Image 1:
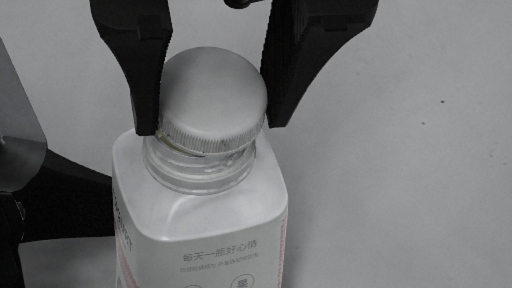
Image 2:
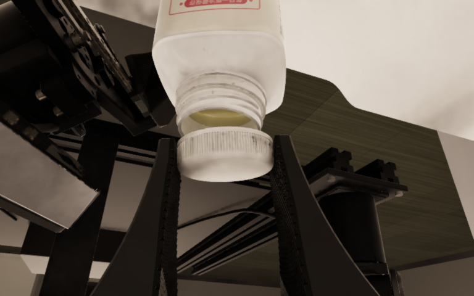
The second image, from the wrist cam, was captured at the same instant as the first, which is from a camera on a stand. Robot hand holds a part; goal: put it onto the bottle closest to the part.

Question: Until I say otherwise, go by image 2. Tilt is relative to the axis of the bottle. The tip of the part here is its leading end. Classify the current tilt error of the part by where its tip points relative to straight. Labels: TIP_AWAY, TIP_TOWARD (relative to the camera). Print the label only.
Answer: TIP_TOWARD

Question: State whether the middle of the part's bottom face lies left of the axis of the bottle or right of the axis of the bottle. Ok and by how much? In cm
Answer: 0.27 cm right

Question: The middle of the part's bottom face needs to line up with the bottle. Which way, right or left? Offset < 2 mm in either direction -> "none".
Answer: left

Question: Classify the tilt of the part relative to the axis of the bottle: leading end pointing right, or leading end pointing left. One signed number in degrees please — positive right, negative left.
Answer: -4.7

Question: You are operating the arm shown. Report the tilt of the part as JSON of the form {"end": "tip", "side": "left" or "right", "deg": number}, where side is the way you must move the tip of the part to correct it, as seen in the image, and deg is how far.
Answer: {"end": "tip", "side": "right", "deg": 4.7}
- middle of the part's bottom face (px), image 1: [207, 109]
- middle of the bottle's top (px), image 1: [199, 120]
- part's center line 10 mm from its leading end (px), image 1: [211, 92]
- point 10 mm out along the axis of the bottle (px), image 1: [199, 100]
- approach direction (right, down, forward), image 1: [-0.03, 0.68, 0.73]
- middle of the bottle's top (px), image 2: [219, 131]
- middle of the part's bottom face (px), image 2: [225, 144]
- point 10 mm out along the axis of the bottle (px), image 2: [218, 152]
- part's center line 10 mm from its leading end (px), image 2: [226, 167]
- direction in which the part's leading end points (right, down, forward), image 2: [-0.04, -0.94, 0.33]
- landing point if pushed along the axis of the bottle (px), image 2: [225, 132]
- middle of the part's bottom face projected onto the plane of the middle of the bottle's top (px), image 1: [207, 120]
